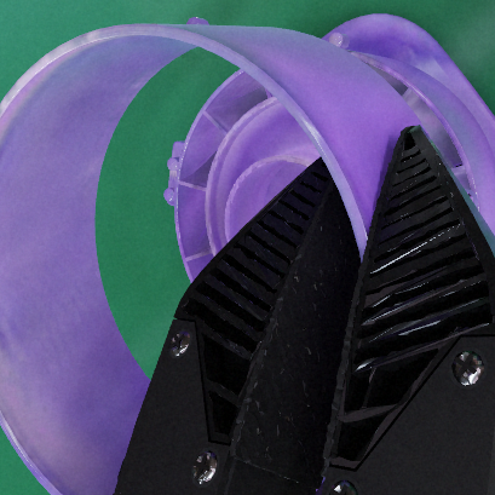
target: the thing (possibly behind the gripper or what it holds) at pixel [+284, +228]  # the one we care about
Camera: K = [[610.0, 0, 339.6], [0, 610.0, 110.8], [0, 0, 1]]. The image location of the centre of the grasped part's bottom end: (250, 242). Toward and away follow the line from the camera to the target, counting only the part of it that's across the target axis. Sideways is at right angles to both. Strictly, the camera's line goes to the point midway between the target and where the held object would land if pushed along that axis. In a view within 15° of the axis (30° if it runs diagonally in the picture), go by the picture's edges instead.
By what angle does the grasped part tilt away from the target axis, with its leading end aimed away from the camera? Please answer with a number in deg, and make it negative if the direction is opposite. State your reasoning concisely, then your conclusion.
If it were straight, the grasped part would be seen about 36° from end-on
It's seen about 35° from end-on
Its tail end leans 36 - 35 = 1° towards the camera, so its leading end points away from the camera
=> 1
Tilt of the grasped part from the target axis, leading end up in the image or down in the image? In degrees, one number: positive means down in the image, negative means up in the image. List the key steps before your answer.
Leading end at (250, 242)
30 mm back along its center line: (186, 268)
If it were straight, that would be at (184, 269)
The difference has a component of 0.5 px up in the image
At about 4.05 px/mm, that's 0.5 / 4.05 = 0.1 mm
Its tail end leans asin(0.1 / 30) = 0° that way
=> 0
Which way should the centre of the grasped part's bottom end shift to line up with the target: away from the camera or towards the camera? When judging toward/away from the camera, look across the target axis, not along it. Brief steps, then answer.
Leading end at (250, 242), target at (284, 228)
Gap along the axis ≈ 28.6 mm
Pushed straight on, it lands at (297, 223)
Its miss has a component of 14.5 px towards the camera
Scale that way ≈ 2.53 px/mm
Offset = 14.5 / 2.53 = 5.7 mm
=> Away
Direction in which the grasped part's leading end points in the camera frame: [0.41, -0.02, 0.91]
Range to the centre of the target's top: 21.2 cm
